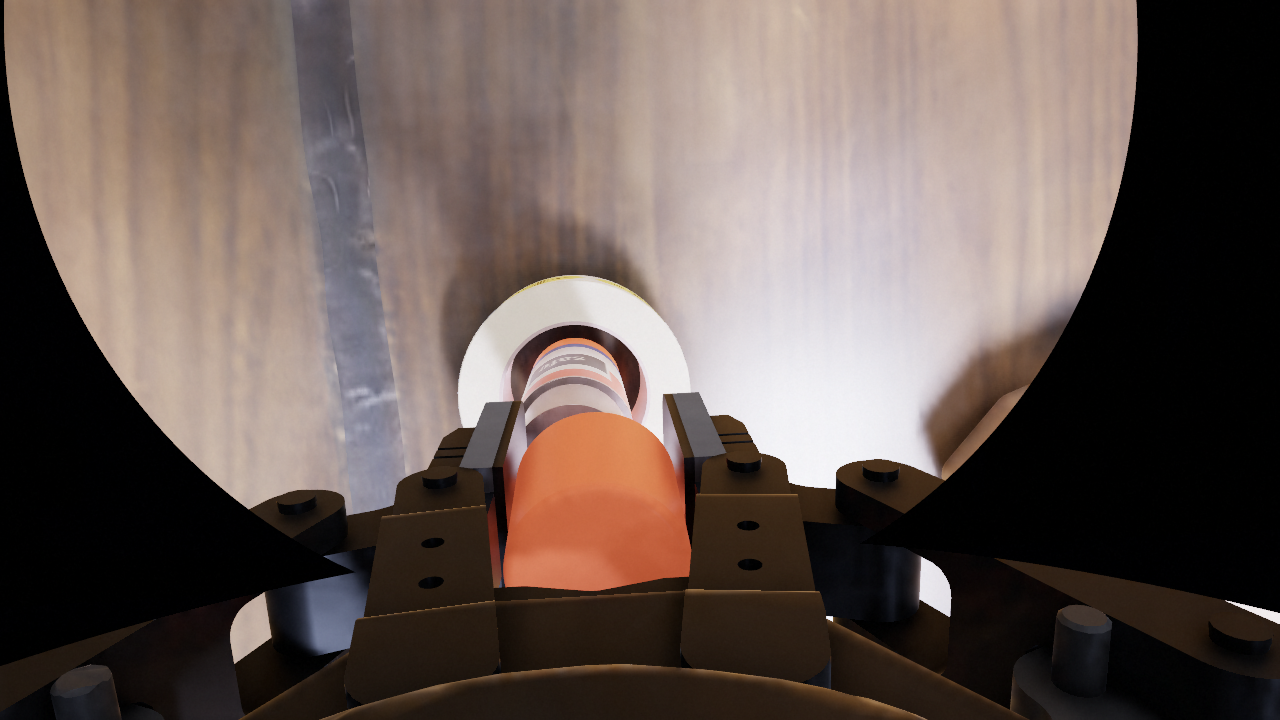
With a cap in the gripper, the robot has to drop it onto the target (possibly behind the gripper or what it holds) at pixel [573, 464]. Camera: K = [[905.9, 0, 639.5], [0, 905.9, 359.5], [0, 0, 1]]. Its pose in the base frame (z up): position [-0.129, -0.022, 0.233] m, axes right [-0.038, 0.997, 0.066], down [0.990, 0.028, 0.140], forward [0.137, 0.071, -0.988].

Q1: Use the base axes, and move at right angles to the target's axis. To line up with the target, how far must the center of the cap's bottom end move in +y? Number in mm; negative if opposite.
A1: -4.0

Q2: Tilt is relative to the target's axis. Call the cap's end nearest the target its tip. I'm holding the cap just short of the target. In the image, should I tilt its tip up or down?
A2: Down

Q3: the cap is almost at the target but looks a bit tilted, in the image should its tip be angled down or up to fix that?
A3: its tip should be angled down.

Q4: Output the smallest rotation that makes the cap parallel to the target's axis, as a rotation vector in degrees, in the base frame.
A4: [0, -9, 0]

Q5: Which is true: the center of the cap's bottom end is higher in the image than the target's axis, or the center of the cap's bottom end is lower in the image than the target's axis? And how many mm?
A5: higher, 2.1 mm

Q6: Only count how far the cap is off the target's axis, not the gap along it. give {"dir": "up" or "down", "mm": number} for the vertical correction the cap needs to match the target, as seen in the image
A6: {"dir": "down", "mm": 2.1}

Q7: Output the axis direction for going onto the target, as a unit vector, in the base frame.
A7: [0.00, 0.00, -1.00]
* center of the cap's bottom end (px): [596, 486]
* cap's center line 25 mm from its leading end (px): [598, 561]
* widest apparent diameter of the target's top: 124 px
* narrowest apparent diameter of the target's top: 119 px
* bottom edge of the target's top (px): [574, 524]
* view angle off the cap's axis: 25 deg

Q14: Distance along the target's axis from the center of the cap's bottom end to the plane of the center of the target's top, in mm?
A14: Hard to tell when looking along the axis: probably 12 to 31 mm. A side view would settle it.
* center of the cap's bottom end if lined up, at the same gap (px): [572, 499]
